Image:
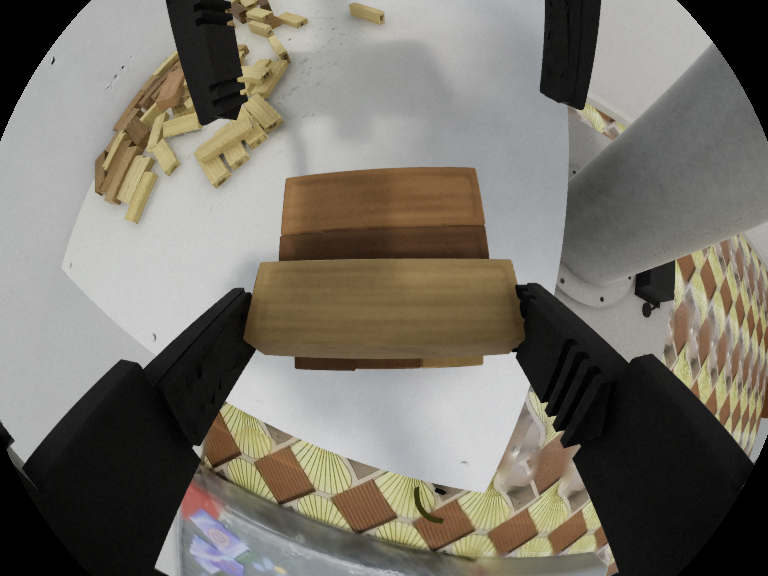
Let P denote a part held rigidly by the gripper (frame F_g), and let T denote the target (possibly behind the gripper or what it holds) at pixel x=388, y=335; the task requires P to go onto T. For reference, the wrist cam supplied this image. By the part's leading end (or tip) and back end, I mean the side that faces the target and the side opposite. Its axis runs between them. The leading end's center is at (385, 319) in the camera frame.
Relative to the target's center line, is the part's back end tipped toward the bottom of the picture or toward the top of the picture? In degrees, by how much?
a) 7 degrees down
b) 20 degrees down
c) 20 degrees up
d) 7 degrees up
c
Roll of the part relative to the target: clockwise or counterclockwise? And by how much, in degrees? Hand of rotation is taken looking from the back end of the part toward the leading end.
1 degree clockwise
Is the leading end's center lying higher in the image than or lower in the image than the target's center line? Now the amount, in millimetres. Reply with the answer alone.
4.5 mm higher
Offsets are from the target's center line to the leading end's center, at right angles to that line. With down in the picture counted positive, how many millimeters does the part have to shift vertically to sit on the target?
4.5 mm
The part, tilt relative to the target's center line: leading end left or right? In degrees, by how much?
1 degree left
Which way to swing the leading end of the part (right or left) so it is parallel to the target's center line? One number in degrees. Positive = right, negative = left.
1
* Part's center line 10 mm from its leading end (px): (384, 303)
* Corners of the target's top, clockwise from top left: (353, 302), (420, 300), (422, 368), (355, 370)
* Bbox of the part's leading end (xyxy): [263, 282, 509, 355]
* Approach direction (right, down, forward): [0.04, 0.15, 0.99]
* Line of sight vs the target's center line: 2 degrees
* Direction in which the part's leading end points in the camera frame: [0.03, 0.48, 0.88]
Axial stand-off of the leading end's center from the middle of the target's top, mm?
Unclear from nearly end-on: about 11 to 22 mm. A look from the side would help.
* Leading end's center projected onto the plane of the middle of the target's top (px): (387, 321)
